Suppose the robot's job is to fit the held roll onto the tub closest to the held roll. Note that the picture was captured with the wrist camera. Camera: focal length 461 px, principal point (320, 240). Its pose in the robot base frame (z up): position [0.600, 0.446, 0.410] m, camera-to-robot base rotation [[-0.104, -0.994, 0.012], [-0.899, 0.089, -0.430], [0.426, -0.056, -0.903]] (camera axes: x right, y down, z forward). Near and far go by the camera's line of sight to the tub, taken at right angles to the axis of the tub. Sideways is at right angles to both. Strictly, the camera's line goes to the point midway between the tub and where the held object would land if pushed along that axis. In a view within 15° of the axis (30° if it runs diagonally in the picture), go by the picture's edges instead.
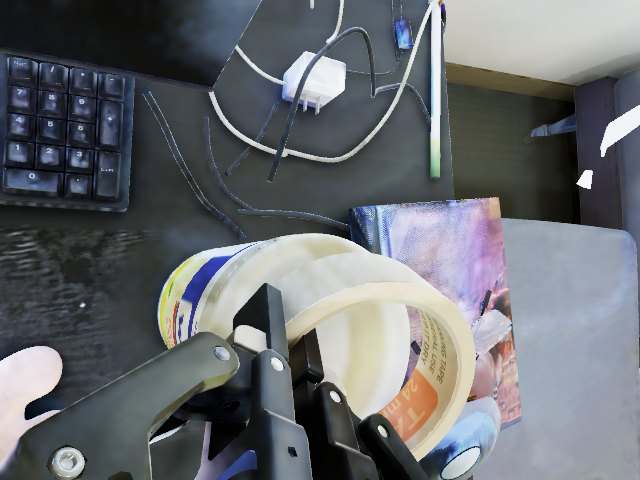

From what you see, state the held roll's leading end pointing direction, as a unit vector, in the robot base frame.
[0.36, -0.15, -0.92]
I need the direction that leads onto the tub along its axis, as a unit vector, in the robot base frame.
[0.00, 0.00, -1.00]
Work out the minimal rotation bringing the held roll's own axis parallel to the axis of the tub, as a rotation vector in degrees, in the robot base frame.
[9, 21, 0]
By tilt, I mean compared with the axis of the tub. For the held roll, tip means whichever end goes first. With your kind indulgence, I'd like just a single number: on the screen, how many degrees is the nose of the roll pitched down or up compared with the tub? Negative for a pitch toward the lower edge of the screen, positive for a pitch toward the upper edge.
+23°
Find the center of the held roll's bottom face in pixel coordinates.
(341, 355)
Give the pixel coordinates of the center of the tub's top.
(320, 345)
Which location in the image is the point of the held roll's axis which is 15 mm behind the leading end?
(353, 375)
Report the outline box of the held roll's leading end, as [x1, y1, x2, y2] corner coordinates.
[230, 251, 439, 445]
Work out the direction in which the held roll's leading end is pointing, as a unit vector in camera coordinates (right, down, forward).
[-0.29, -0.32, 0.90]
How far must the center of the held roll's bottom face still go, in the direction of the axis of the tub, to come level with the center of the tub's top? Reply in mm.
20.7 mm
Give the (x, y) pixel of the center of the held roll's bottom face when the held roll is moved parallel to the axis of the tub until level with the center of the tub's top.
(321, 348)
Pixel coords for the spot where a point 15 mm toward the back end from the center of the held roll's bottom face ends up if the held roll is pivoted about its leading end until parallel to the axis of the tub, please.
(358, 361)
